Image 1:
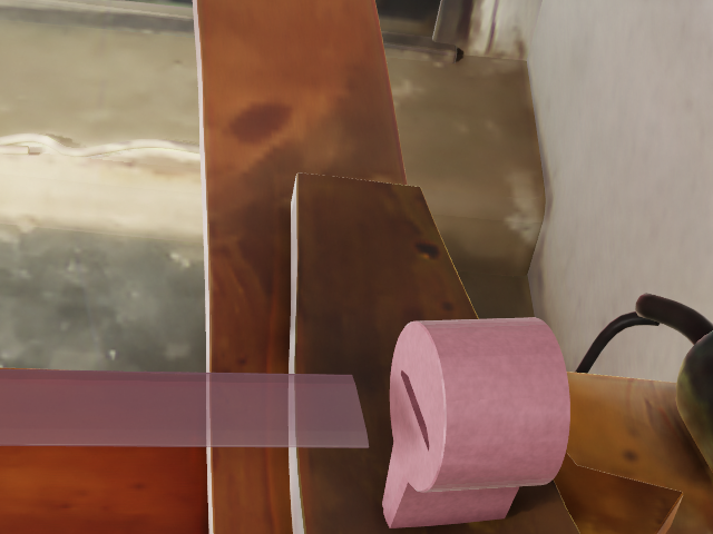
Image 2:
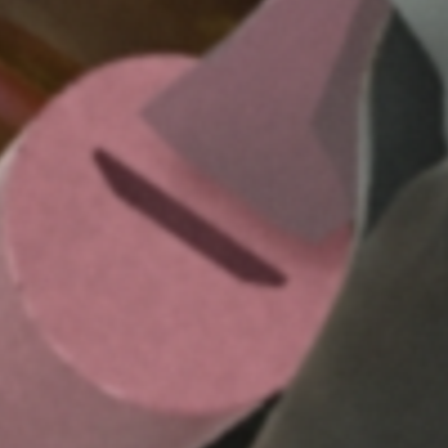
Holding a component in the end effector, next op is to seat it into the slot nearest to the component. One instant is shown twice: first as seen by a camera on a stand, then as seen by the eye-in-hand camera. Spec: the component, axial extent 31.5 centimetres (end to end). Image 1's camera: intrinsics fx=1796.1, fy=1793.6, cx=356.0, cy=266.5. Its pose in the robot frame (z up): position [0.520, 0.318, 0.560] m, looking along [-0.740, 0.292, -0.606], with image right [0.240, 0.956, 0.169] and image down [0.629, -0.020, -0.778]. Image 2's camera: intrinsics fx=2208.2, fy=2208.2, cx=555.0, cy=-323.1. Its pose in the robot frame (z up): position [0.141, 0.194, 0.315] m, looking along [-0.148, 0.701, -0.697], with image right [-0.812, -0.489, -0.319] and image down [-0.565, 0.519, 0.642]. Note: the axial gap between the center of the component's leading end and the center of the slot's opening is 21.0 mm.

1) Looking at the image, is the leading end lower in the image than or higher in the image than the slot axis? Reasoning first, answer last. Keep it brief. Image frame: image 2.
Leading end at (225, 180), slot at (186, 225)
Gap along the axis ≈ 21.0 mm
Pushed straight in, it lands at (175, 227)
Its miss has a component of 3.8 px toward the bottom of the picture
Scale that way ≈ 5.88 px/mm
Offset = 3.8 / 5.88 = 0.6 mm
So: lower
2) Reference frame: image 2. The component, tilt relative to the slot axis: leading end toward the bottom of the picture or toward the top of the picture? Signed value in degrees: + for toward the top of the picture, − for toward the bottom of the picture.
2
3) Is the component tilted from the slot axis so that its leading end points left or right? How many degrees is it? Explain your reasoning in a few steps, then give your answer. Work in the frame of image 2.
Leading end at (225, 180)
30 mm back along its center line: (314, 116)
If it were straight, that would be at (304, 107)
The difference has a component of 11.1 px right
At about 6.43 px/mm, that's 11.1 / 6.43 = 1.7 mm
Its tail end leans asin(1.7 / 30) = 3° that way, so its leading end points left
So: 3 deg left
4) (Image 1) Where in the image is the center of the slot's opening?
(415, 406)
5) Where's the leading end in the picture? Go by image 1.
(360, 409)
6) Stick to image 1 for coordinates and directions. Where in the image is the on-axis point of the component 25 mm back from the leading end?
(290, 408)
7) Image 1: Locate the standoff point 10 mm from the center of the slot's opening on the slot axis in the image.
(388, 407)
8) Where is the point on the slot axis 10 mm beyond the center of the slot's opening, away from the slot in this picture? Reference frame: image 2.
(209, 204)
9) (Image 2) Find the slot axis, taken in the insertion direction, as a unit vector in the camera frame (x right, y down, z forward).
[-0.49, 0.52, 0.70]
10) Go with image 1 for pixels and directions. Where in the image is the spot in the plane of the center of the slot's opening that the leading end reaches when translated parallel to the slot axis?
(417, 406)
